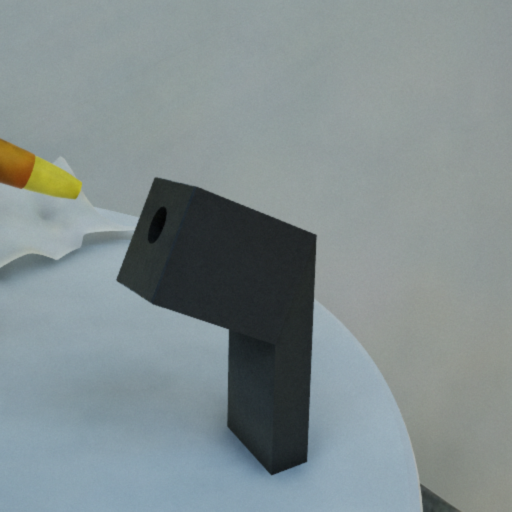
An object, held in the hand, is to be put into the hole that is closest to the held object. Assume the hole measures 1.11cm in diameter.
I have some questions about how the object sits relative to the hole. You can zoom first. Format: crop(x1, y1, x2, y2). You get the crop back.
crop(0, 130, 240, 370)
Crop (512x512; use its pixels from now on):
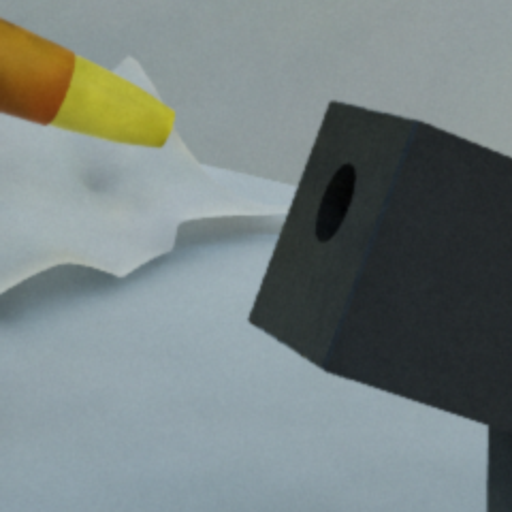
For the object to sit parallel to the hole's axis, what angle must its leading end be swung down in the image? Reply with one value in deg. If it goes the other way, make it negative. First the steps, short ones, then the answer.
Leading end at (170, 130)
10 mm back along its center line: (96, 102)
If it were straight, that would be at (96, 103)
The difference has a component of 0.0 px up in the image
At about 7.98 px/mm, that's 0.0 / 7.98 = 0.0 mm
Its rear end leans asin(0.0 / 10) = 0° that way
So: 0
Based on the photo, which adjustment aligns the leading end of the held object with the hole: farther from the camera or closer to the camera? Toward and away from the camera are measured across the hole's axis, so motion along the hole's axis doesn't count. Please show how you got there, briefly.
Leading end at (170, 130), hole at (335, 202)
Gap along the axis ≈ 23.1 mm
Pushed straight in, it lands at (331, 191)
Its miss has a component of 7.6 px farther from the camera
Scale that way ≈ 2.51 px/mm
Offset = 7.6 / 2.51 = 3.0 mm
So: closer
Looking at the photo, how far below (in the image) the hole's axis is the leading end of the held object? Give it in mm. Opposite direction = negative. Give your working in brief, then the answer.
Leading end at (170, 130), hole at (335, 202)
Gap along the axis ≈ 23.1 mm
Pushed straight in, it lands at (331, 191)
Its miss has a component of 9.2 px up in the image
Scale that way ≈ 7.58 px/mm
Offset = 9.2 / 7.58 = 1.2 mm
So: -1.2
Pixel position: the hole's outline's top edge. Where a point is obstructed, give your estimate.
(350, 162)
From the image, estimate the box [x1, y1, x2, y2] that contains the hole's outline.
[315, 162, 355, 243]
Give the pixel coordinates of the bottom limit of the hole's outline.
(320, 242)
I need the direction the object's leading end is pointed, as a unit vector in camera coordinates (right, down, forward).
[0.84, 0.32, 0.43]
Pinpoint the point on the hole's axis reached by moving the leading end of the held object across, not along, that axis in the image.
(172, 141)
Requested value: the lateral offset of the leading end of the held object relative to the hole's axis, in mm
3.3
